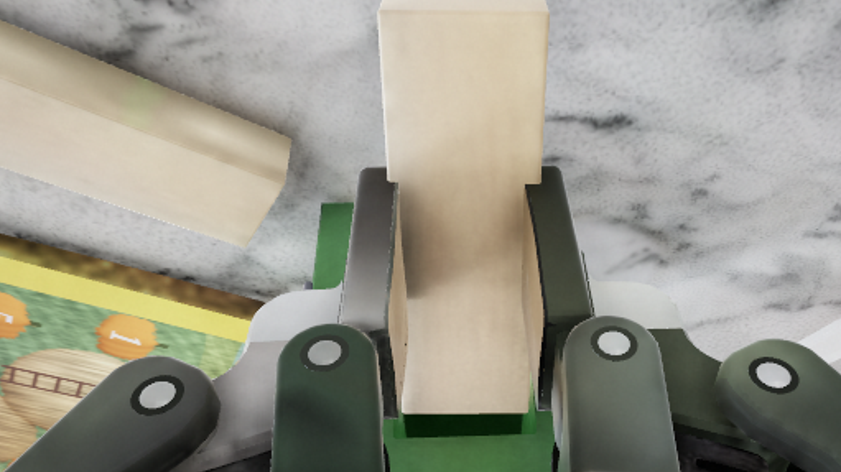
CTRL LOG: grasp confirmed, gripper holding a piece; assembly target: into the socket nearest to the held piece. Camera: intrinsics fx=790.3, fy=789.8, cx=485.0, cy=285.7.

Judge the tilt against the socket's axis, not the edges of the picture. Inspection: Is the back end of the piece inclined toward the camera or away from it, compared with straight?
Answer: The back end is inclined 19° away from the camera.
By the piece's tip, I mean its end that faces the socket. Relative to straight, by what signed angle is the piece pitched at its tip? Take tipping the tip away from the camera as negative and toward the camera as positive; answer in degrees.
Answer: +19°
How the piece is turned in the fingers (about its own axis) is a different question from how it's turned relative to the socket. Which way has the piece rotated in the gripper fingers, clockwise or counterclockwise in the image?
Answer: Clockwise
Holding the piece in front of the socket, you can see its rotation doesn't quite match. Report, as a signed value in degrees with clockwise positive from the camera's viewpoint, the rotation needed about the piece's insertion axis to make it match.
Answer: -2 degrees
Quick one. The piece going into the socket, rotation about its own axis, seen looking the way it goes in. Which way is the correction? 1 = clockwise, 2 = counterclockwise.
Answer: 2
